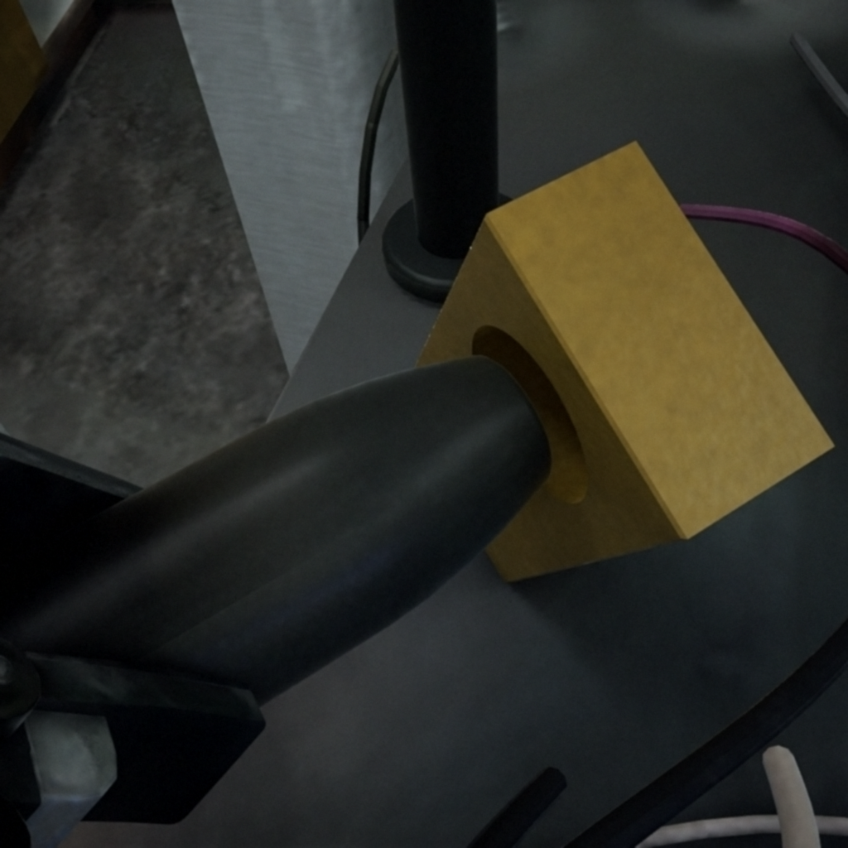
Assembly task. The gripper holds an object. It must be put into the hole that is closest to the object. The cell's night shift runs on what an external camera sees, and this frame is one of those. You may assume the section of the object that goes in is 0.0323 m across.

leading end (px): [514, 415]
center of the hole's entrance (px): [526, 415]
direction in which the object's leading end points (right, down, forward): [0.84, -0.48, 0.24]
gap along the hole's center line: 2.6 mm
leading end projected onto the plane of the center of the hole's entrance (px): [527, 408]
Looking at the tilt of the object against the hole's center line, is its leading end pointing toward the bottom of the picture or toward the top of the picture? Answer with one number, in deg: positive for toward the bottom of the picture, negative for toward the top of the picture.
-1
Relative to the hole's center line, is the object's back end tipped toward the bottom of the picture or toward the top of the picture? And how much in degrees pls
1° down
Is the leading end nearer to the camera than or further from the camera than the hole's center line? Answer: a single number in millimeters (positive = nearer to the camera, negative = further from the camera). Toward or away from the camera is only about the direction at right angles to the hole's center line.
2.3
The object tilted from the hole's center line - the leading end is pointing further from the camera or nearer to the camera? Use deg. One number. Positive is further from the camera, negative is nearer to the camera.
0
